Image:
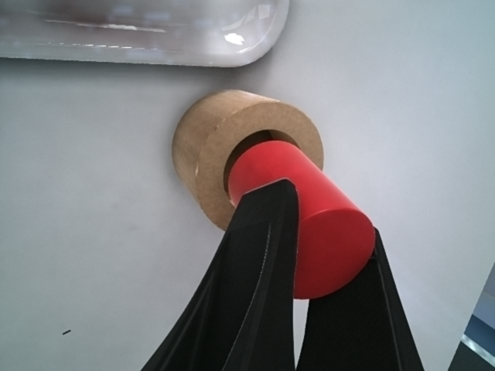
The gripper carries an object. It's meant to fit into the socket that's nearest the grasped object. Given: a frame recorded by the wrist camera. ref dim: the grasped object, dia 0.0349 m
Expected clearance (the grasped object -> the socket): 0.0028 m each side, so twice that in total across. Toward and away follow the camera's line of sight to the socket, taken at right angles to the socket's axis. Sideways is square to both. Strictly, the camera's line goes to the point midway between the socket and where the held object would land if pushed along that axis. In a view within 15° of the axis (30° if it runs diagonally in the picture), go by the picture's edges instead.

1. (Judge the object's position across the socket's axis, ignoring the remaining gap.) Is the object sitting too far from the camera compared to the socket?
No

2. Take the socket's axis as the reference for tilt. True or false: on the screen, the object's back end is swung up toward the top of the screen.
False
